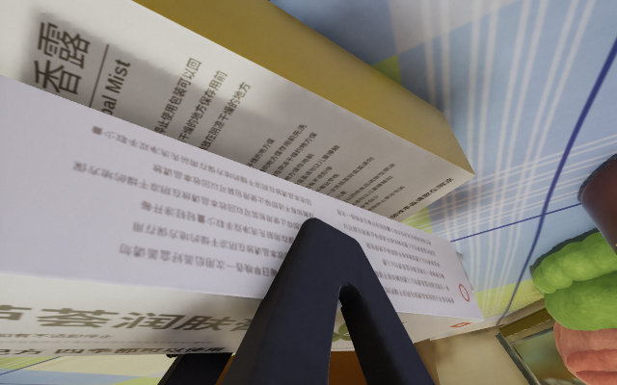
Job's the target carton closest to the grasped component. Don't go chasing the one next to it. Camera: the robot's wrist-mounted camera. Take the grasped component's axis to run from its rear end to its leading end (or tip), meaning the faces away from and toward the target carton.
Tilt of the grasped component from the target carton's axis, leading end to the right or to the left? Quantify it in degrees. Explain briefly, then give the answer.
Leading end at (272, 226)
10 mm back along its center line: (276, 261)
If it were straight, that would be at (275, 261)
The difference has a component of 0.4 px to the right
At about 4.09 px/mm, that's 0.4 / 4.09 = 0.1 mm
Its rear end leans asin(0.1 / 10) = 1° that way, so its leading end points to the left
Answer: 1° left

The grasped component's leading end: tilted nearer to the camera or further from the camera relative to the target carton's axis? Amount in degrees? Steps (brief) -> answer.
If it were straight, the grasped component would be seen about 61° from end-on
It's seen about 61° from end-on
Its rear end leans 61 - 61 = 0°
Answer: 0°

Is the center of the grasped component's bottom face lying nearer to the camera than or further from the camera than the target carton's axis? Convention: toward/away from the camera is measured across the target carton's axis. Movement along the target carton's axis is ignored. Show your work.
Leading end at (272, 226), target carton at (251, 168)
Gap along the axis ≈ 17.3 mm
Pushed straight on, it lands at (266, 174)
Its miss has a component of 6.8 px further from the camera
Scale that way ≈ 2.16 px/mm
Offset = 6.8 / 2.16 = 3.1 mm
Answer: further

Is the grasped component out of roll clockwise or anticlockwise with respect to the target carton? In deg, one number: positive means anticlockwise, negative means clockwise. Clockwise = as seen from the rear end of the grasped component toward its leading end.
-4

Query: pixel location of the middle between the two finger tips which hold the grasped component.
(285, 265)

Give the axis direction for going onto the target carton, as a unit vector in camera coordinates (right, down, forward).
[-0.15, -0.82, 0.55]

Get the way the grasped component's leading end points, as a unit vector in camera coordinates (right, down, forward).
[-0.16, -0.82, 0.56]
